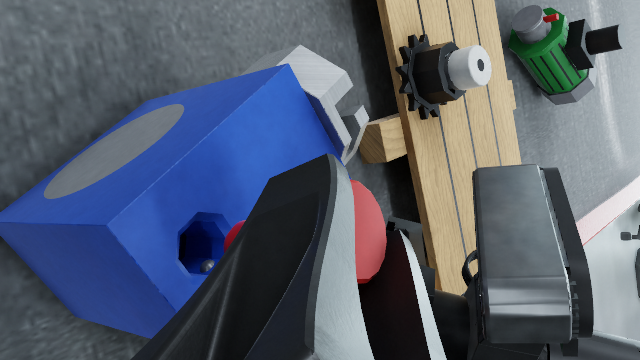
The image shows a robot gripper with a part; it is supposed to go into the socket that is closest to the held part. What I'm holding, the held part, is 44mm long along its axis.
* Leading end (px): [238, 248]
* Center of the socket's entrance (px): [207, 248]
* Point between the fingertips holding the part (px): [341, 213]
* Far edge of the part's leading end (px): [254, 250]
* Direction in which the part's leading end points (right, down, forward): [-0.77, 0.18, 0.61]
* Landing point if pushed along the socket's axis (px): [213, 247]
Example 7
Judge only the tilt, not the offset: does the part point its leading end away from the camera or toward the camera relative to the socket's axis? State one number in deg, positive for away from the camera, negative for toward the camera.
-4.8
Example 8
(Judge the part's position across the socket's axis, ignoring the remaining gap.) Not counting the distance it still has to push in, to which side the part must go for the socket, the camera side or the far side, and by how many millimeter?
To the camera side, 2.2 mm.
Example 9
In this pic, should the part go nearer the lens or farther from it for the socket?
Nearer
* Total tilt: 9.5°
